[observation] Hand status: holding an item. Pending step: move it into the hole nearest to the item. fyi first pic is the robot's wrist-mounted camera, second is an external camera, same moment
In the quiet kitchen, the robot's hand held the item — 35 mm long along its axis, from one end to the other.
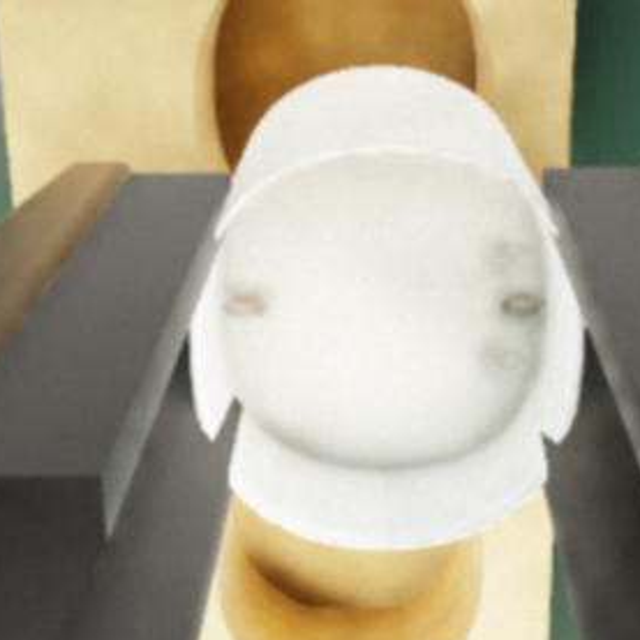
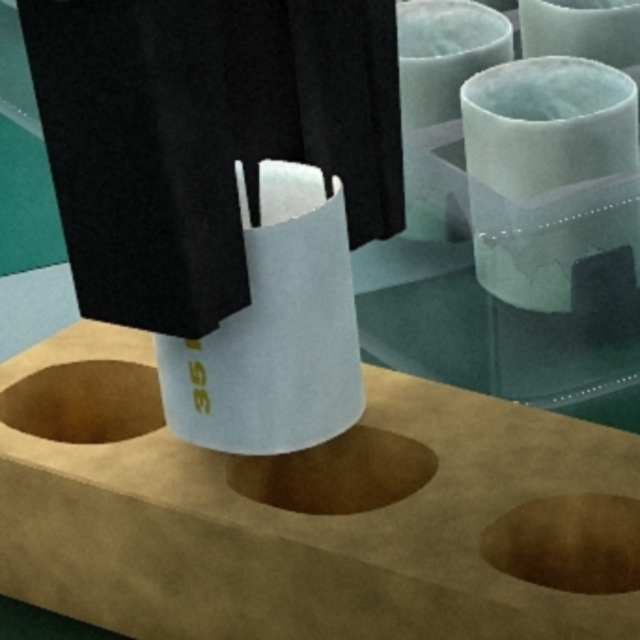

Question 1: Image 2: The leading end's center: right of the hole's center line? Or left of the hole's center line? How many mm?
Left, 8.9 mm

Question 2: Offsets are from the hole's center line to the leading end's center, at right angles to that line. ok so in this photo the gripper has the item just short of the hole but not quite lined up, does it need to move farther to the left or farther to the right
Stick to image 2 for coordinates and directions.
farther to the right

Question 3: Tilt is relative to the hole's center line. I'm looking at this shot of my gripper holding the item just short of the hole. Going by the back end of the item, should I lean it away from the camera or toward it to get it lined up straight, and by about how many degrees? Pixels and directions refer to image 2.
Toward the camera, 2°

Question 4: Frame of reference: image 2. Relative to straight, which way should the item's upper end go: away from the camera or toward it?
Its upper end should go toward the camera.

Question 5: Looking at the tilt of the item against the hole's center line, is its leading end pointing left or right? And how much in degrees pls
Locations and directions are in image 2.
Right, 2 degrees

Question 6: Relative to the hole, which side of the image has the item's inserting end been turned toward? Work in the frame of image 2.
Right

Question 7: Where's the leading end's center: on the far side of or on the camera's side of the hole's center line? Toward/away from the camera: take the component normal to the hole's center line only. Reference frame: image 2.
Far side

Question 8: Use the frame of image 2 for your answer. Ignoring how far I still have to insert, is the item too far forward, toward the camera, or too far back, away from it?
It's too far back.
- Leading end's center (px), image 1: (378, 232)
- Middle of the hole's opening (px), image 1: (343, 121)
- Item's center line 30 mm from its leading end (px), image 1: (384, 340)
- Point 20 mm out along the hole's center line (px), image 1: (342, 155)
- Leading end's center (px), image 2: (264, 419)
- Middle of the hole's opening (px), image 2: (329, 467)
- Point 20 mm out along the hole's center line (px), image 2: (318, 343)
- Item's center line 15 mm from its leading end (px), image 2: (251, 324)
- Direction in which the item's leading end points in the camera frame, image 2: [0.14, 0.92, 0.37]
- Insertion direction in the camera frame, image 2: [0.11, 0.91, 0.40]
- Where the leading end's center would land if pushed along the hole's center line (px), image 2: (268, 462)
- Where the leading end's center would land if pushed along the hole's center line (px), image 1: (377, 216)

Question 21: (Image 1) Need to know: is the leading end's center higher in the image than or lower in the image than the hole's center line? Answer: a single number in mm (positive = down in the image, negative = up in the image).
9.0

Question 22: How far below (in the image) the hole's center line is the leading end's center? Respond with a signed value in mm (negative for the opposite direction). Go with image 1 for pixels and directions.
9.0

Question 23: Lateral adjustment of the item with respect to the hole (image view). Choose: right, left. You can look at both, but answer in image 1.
Left
